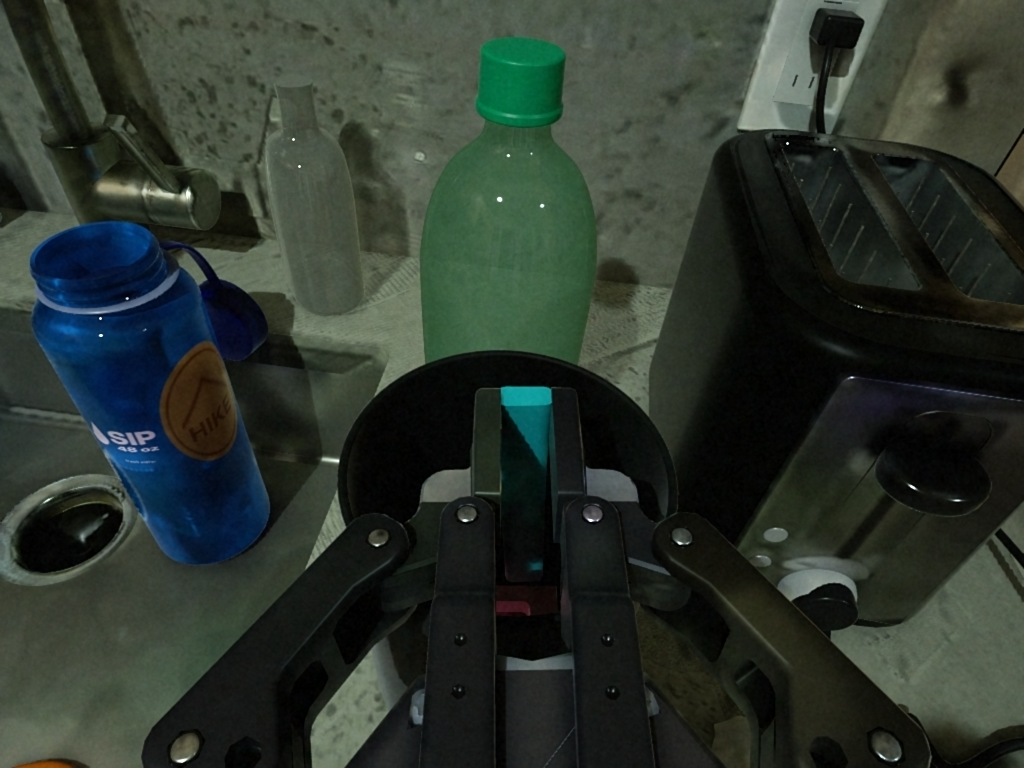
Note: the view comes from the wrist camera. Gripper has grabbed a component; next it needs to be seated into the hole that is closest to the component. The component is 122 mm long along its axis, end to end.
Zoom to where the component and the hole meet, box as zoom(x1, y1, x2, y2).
zoom(430, 470, 630, 670)
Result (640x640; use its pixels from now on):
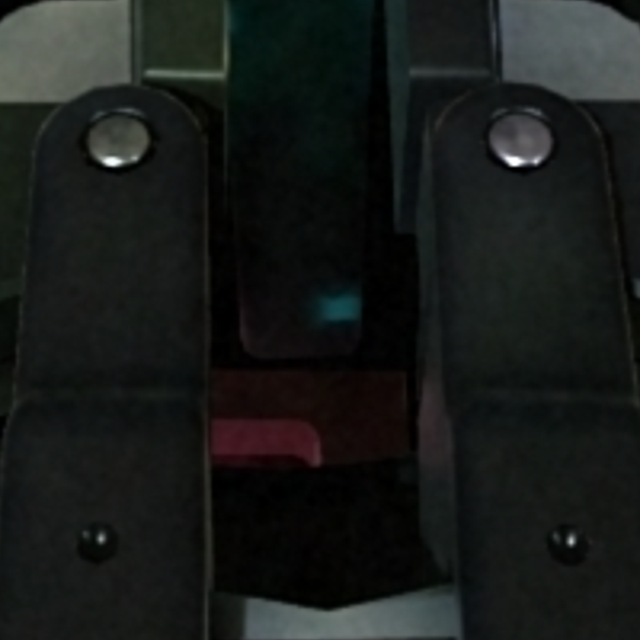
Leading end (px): (300, 329)
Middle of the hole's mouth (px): (256, 453)
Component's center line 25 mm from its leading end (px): (301, 249)
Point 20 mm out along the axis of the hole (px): (262, 383)
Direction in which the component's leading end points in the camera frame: [0.01, 0.63, 0.78]
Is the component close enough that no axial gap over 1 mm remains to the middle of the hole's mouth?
No
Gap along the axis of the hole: 29 mm
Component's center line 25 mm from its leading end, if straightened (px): (312, 226)
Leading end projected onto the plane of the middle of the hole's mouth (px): (288, 433)
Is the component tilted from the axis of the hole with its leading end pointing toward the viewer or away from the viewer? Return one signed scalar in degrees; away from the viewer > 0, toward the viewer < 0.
7
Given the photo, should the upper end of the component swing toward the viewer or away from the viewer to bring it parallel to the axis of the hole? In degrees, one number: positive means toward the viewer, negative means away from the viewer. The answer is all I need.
-7
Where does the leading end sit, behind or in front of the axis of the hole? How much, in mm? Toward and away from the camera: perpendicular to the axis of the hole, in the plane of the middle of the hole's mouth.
4 mm behind
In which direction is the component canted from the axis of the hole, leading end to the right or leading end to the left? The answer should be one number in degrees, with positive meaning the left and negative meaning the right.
-2
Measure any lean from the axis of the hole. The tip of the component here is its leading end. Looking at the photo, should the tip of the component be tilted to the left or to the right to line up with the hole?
To the left.
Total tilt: 8°
